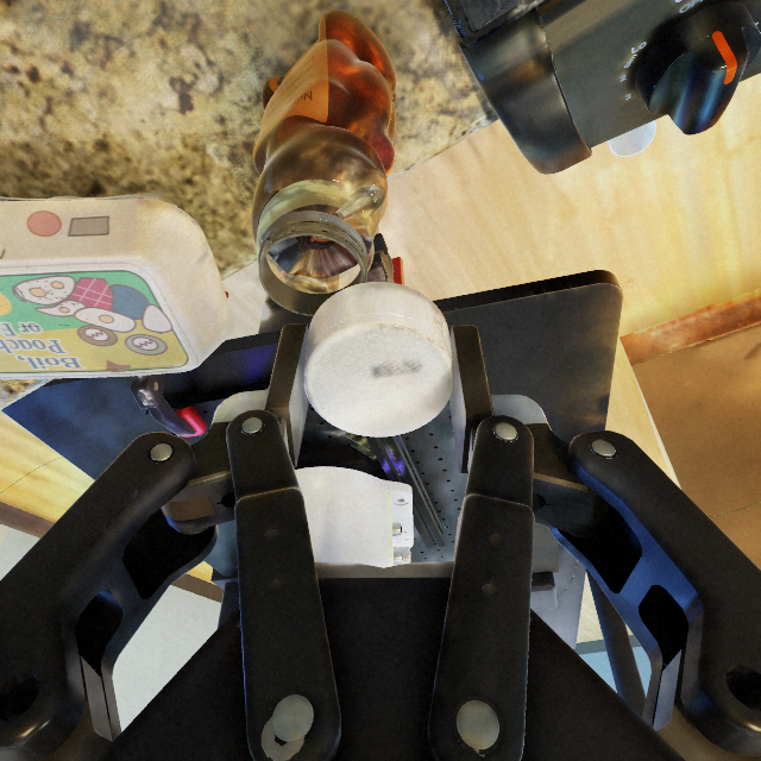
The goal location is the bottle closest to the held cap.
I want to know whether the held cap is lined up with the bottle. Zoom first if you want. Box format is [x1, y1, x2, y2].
[180, 110, 570, 500]
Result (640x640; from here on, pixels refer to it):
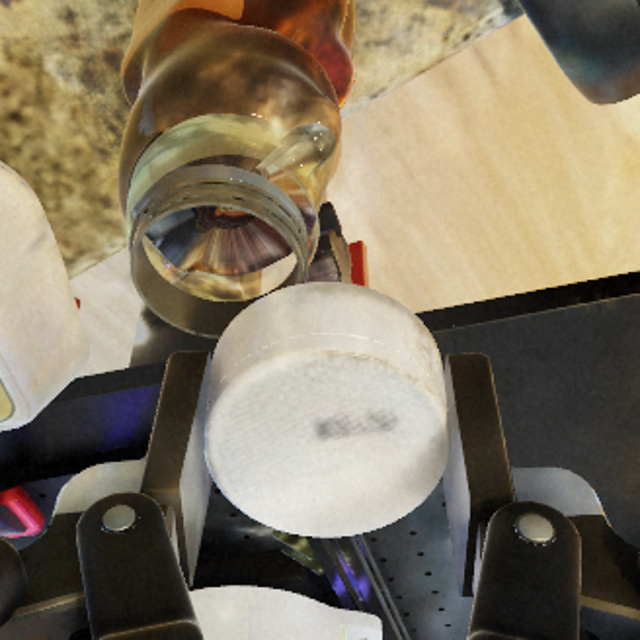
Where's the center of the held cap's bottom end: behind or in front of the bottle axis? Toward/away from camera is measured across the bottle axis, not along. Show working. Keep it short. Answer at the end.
Leading end at [326, 383], bottle at [217, 275]
Gap along the axis ≈ 24.7 mm
Pushed straight on, it lands at [325, 290]
Its miss has a component of 8.1 px away from the viewer
Scale that way ≈ 4.04 px/mm
Offset = 8.1 / 4.04 = 2.0 mm
Answer: behind
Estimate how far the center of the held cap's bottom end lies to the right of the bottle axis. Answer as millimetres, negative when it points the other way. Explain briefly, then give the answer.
Leading end at [326, 383], bottle at [217, 275]
Gap along the axis ≈ 24.7 mm
Pushed straight on, it lands at [325, 290]
Its miss has a component of 108.8 px to the right
Scale that way ≈ 5.2 px/mm
Offset = 108.8 / 5.2 = 20.9 mm
Answer: 20.9
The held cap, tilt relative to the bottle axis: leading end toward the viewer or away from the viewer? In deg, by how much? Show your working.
If it were straight, the held cap would be seen about 46° from end-on
It's seen about 36° from end-on
Its rear end leans 46 - 36 = 10° toward the viewer, so its leading end points away from the viewer
Answer: away, 10°
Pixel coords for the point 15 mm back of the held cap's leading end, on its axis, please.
[327, 437]
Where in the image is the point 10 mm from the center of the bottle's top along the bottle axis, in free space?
[213, 310]
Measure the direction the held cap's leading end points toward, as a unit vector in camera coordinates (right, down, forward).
[-0.01, -0.64, 0.77]
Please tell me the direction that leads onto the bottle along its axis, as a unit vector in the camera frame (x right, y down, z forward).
[-0.01, -0.77, 0.64]
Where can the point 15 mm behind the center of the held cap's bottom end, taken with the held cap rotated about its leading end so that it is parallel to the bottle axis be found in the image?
[327, 449]
